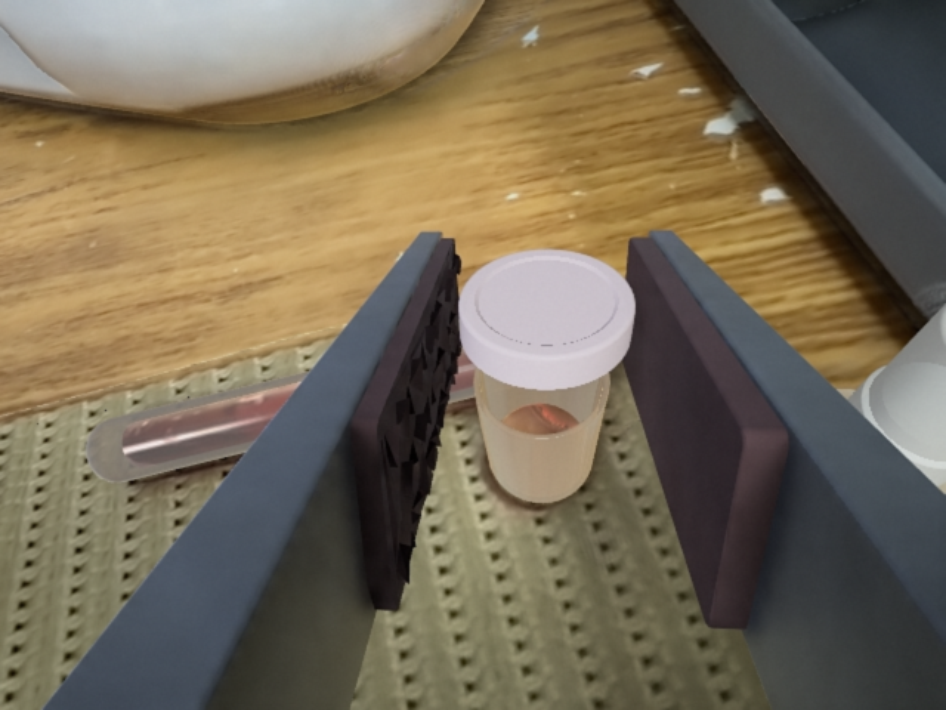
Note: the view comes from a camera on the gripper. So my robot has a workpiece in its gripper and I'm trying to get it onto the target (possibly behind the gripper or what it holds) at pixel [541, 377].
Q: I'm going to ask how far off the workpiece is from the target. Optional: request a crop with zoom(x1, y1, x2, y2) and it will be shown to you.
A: zoom(370, 180, 640, 450)
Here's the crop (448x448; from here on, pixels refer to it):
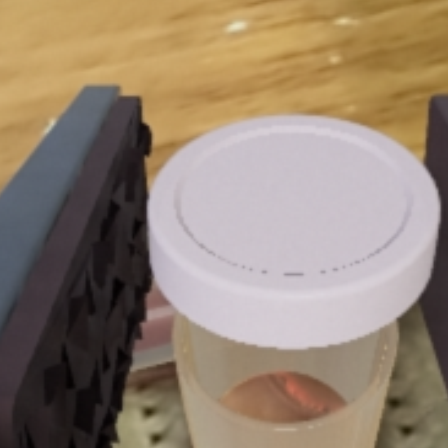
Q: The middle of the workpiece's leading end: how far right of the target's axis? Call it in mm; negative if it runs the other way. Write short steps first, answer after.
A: Leading end at [289, 247], target at [284, 327]
Gap along the axis ≈ 13.0 mm
Pushed straight on, it lands at [287, 325]
Its miss has a component of 3.4 px right
Scale that way ≈ 10.63 px/mm
Offset = 3.4 / 10.63 = 0.3 mm
=> 0.3
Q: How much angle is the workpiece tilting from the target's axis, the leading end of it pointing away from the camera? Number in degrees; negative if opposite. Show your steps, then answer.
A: Leading end at [289, 247]
10 mm back along its center line: [292, 149]
If it were straight, that would be at [292, 172]
The difference has a component of 25.0 px away from the camera
At about 10.29 px/mm, that's 25.0 / 10.29 = 2.4 mm
Its upper end leans asin(2.4 / 10) = 14° that way, so its leading end points towards the camera
=> -14
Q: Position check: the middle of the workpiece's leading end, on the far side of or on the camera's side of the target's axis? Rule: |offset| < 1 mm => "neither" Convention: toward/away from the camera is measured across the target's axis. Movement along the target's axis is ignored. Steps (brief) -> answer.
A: Leading end at [289, 247], target at [284, 327]
Gap along the axis ≈ 13.0 mm
Pushed straight on, it lands at [287, 325]
Its miss has a component of 1.4 px away from the camera
Scale that way ≈ 9.19 px/mm
Offset = 1.4 / 9.19 = 0.2 mm
=> neither
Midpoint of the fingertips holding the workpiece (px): [286, 193]
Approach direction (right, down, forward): [0.08, 0.53, 0.84]
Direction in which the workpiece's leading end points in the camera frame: [0.06, 0.72, 0.69]
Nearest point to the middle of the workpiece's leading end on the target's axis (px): [285, 249]
